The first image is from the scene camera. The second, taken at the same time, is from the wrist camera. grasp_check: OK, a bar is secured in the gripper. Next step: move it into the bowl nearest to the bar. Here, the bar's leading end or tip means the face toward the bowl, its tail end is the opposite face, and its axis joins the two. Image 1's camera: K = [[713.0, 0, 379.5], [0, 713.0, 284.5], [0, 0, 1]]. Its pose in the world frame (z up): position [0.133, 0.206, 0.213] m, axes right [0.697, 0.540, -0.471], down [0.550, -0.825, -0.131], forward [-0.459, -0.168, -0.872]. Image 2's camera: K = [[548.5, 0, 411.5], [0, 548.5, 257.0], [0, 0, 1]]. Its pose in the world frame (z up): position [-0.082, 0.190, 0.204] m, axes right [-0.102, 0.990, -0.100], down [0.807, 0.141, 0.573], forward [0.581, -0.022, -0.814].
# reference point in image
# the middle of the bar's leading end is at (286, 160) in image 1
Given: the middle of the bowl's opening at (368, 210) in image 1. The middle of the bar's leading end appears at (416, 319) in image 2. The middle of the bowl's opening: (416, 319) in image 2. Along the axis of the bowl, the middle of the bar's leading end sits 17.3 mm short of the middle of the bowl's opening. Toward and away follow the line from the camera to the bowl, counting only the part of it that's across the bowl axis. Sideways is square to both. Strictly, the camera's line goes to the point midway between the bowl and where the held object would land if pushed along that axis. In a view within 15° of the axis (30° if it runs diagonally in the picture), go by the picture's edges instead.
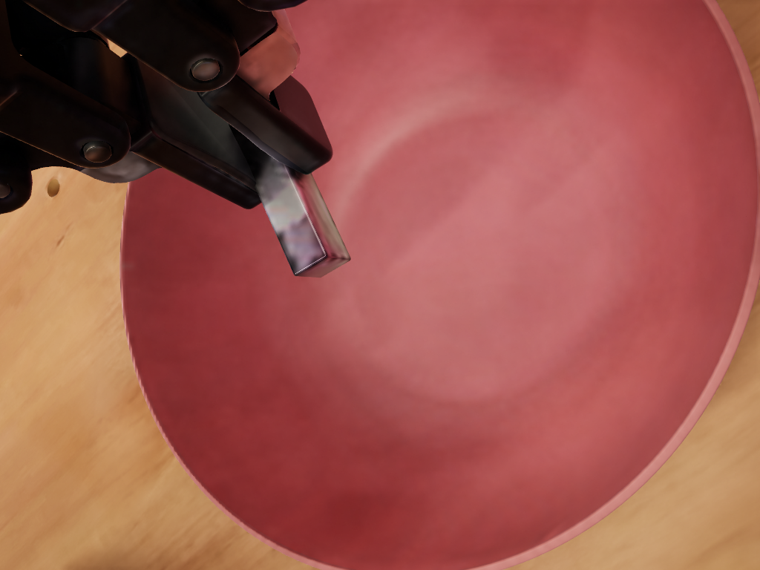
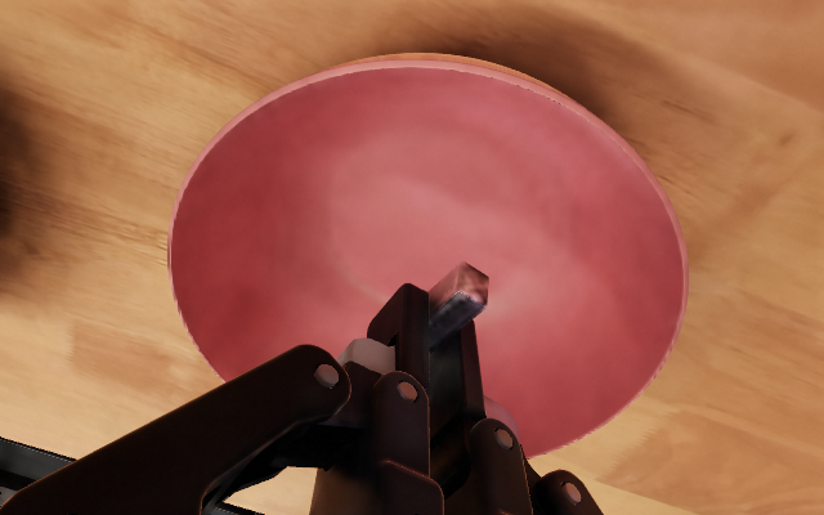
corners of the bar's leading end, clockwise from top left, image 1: (225, 69), (254, 47), (352, 259), (320, 279)
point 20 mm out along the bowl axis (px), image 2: (410, 362)
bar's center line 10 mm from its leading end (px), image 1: (262, 152)

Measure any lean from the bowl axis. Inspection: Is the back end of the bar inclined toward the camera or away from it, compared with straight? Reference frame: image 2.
The back end is inclined 8° away from the camera.

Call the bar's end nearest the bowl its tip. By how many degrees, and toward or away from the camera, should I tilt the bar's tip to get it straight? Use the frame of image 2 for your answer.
8 degrees, away from the camera.

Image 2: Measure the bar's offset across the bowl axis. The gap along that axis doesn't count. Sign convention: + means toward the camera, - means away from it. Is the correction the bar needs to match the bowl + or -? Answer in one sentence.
The correction is -.

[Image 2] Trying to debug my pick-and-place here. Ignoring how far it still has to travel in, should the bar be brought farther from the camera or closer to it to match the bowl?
Farther
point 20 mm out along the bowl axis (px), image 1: (323, 190)

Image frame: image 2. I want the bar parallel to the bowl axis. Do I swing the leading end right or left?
left

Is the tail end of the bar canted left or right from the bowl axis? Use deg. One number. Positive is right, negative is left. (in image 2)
-3
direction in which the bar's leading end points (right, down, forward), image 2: [0.17, -0.67, 0.73]
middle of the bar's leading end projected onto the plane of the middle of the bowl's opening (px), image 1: (326, 179)
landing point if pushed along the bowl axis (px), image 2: (421, 283)

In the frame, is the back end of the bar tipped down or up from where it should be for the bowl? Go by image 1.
down

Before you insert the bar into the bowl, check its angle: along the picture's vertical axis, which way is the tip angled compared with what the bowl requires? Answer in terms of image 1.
Up

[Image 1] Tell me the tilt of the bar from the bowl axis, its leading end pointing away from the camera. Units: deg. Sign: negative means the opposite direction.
7

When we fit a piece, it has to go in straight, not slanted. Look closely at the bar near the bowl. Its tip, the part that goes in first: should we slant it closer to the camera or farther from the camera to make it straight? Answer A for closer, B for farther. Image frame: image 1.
A
